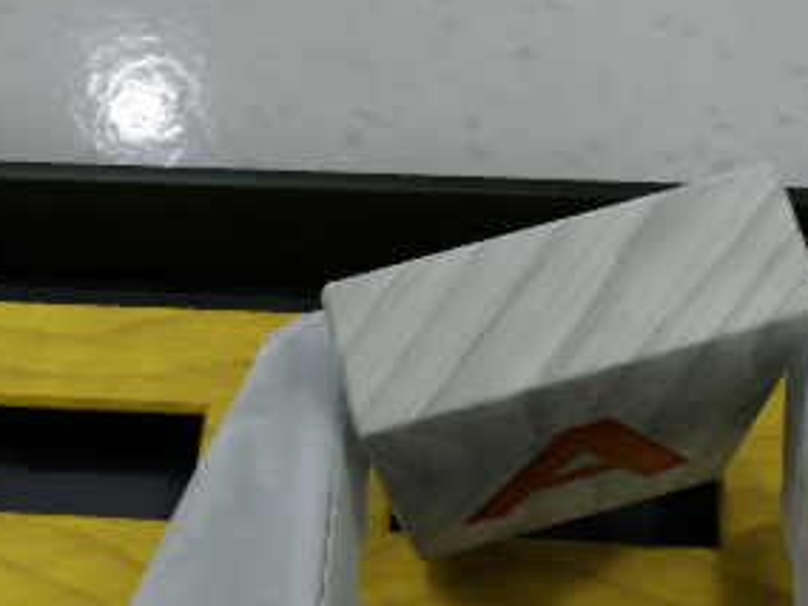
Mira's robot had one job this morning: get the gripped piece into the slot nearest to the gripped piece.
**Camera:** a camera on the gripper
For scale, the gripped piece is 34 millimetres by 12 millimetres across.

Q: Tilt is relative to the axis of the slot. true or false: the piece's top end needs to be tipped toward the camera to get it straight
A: false
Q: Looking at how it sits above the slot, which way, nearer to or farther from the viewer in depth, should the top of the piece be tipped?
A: Away from the viewer
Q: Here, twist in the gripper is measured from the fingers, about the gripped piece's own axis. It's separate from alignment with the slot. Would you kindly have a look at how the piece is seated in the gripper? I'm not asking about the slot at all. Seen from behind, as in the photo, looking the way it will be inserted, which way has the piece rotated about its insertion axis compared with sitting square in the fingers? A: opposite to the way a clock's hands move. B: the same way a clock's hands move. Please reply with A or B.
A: A
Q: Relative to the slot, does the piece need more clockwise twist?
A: Yes.
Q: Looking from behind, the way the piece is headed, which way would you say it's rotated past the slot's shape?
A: Counterclockwise.
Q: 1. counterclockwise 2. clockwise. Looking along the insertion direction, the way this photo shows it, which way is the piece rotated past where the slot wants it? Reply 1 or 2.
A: 1
